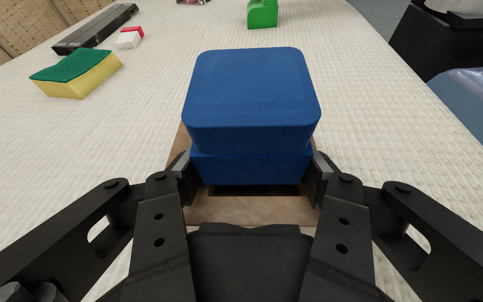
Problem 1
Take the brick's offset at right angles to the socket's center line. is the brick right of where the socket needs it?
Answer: no

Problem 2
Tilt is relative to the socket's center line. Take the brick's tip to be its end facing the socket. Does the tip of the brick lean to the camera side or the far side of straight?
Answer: It leans to the far side, by 4°.

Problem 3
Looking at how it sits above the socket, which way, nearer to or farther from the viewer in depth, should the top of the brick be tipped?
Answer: Away from the viewer

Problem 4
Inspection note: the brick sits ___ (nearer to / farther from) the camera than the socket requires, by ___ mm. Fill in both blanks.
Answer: Farther from, 7.2 mm
